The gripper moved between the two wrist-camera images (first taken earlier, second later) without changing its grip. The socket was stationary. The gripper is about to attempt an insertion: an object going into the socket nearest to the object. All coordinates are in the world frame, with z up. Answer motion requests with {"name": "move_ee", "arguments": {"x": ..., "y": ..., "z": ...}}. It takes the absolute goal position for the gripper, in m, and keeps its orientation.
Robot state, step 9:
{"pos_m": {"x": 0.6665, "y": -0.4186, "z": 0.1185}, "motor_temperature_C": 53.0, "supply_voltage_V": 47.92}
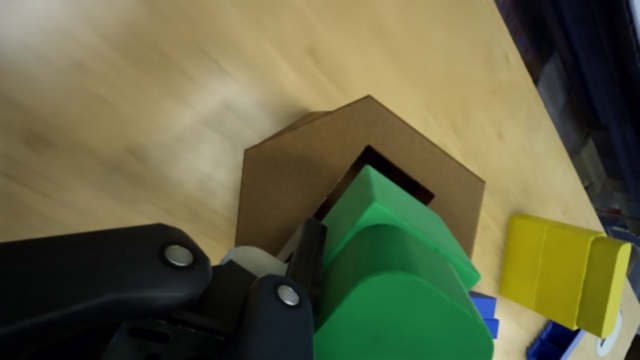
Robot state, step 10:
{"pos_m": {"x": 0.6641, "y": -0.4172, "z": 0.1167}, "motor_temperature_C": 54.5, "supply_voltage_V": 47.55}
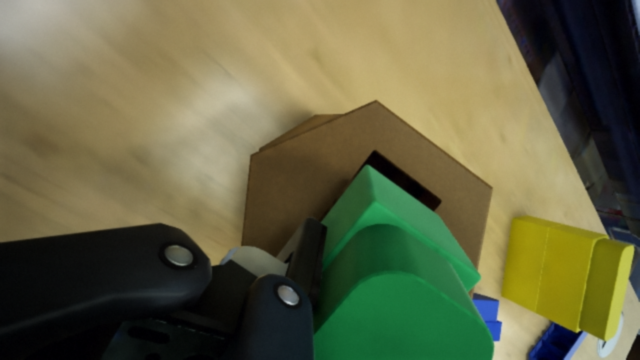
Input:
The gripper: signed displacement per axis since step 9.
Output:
{"x": -0.0024, "y": 0.0014, "z": -0.0018}
